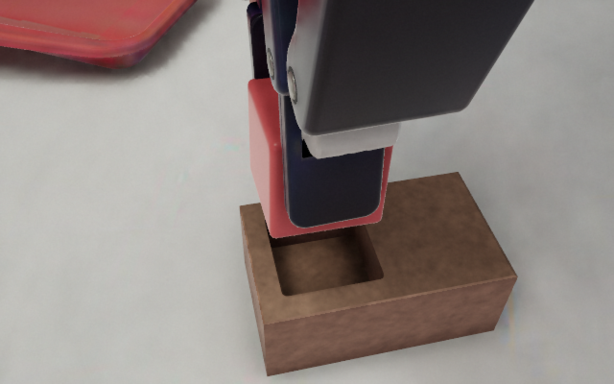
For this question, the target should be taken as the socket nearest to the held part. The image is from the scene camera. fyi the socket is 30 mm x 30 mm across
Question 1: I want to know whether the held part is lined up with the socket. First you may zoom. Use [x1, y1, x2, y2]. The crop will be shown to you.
[230, 110, 460, 340]
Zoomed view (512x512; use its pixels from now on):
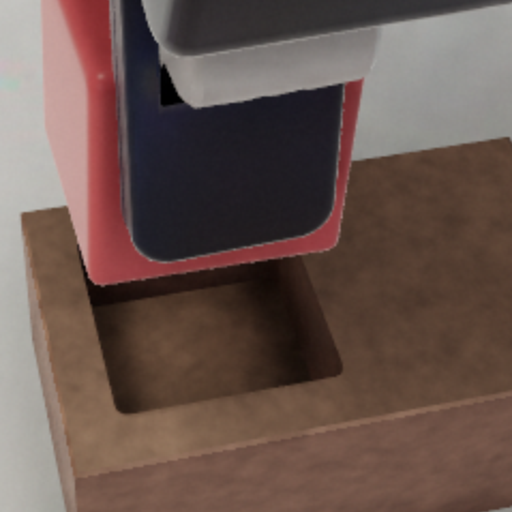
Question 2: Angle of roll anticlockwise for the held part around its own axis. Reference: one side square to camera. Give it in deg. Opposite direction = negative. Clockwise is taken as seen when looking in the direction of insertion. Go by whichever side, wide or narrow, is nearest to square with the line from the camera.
17
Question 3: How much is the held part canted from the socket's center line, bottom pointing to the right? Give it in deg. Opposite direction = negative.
-1
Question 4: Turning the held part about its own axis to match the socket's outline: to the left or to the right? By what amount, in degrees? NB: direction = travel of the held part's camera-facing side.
Left, 2°
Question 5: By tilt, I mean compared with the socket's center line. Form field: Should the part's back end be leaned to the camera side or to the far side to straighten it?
The back end should be leaned 5° to the camera side.
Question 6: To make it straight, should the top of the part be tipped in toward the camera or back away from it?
It should be tipped 5 degrees in toward the camera.
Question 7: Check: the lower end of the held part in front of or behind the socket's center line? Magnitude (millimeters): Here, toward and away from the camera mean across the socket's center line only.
In front, 1.8 mm
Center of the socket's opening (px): [205, 304]
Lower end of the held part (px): [184, 188]
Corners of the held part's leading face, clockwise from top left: [42, 129], [264, 100], [340, 253], [90, 293]
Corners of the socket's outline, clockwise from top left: [74, 239], [282, 206], [346, 374], [117, 416]
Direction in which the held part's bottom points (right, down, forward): [-0.04, 0.75, 0.66]
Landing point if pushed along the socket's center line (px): [180, 313]
